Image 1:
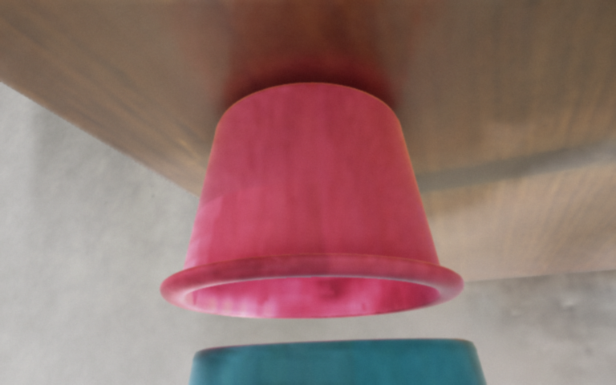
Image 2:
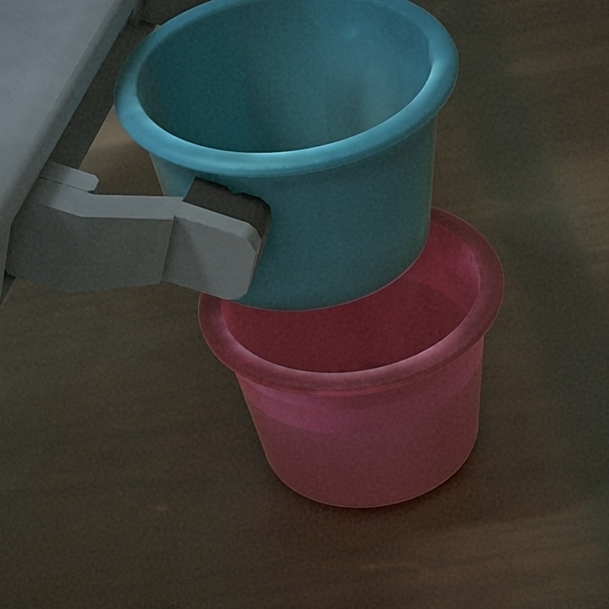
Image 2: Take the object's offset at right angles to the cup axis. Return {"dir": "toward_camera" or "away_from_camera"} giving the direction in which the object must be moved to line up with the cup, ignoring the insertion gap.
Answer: {"dir": "toward_camera"}

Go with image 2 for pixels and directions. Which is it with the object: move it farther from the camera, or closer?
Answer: Move it closer to the camera, 7.2 mm.

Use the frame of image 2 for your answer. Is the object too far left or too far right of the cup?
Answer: left
